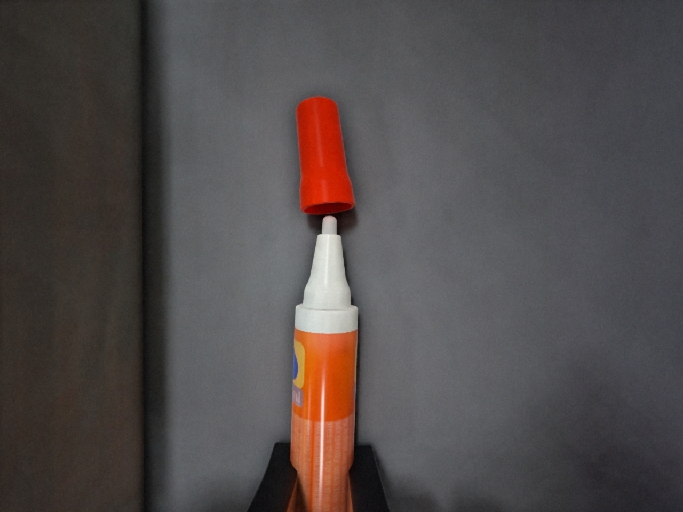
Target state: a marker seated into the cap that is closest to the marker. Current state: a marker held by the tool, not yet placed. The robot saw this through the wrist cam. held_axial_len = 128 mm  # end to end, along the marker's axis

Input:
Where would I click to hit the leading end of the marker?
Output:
(329, 216)

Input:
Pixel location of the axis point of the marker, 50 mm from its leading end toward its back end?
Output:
(323, 412)

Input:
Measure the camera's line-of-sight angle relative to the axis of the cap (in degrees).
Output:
78 deg

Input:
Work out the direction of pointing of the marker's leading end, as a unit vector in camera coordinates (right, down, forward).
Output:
[0.03, -1.00, 0.05]

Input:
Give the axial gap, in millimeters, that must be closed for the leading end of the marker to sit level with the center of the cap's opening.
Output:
2 mm

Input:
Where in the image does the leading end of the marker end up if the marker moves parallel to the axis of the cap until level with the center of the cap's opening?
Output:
(328, 208)

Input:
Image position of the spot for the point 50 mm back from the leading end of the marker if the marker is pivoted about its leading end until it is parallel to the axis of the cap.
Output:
(351, 409)

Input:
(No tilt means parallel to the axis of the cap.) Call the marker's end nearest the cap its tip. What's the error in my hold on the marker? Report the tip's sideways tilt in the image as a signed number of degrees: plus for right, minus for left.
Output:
8°

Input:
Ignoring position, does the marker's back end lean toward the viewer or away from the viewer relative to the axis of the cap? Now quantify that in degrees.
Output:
Toward, 1 deg

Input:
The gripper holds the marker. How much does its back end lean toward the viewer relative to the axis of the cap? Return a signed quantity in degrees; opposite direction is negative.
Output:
1
